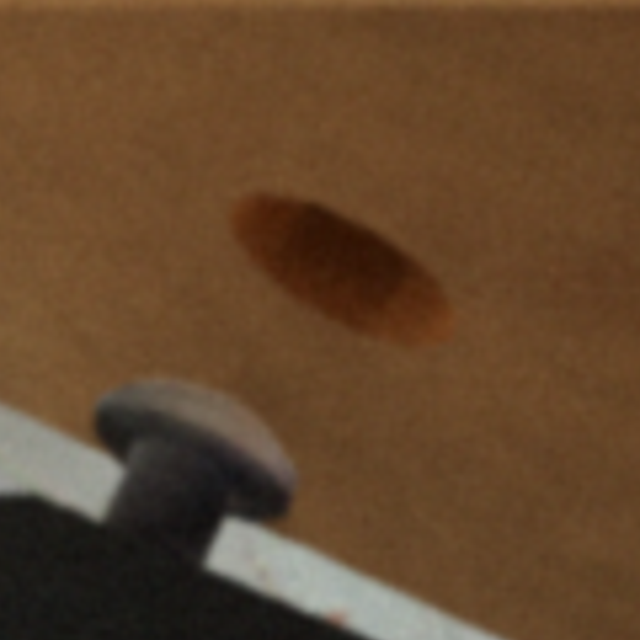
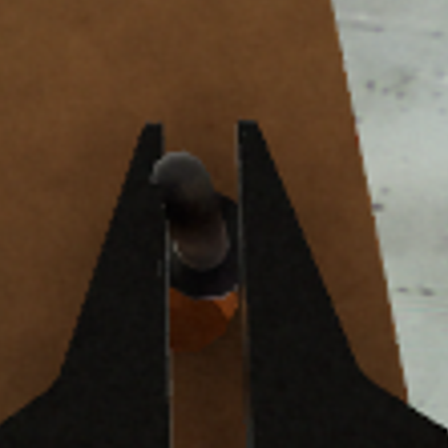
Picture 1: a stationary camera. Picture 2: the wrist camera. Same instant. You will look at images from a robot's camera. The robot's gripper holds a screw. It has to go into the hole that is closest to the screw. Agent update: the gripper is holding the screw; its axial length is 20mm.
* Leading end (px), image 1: (206, 419)
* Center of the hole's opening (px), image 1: (335, 270)
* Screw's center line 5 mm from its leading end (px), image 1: (166, 504)
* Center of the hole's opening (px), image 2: (174, 293)
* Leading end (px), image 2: (203, 250)
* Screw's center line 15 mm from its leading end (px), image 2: (199, 203)
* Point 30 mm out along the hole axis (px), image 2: (158, 125)
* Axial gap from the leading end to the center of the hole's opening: 12.2 mm
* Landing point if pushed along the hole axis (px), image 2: (206, 310)
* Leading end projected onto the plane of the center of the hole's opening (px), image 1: (344, 241)
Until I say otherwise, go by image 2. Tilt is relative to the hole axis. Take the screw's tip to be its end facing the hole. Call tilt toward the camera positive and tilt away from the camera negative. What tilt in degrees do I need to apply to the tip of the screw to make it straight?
+13°
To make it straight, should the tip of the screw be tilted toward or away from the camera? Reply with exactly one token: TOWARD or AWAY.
TOWARD
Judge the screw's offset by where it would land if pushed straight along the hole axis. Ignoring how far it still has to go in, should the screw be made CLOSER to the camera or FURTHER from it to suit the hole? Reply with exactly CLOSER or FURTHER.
FURTHER
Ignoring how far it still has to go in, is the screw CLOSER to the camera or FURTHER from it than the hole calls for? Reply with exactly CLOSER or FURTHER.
CLOSER
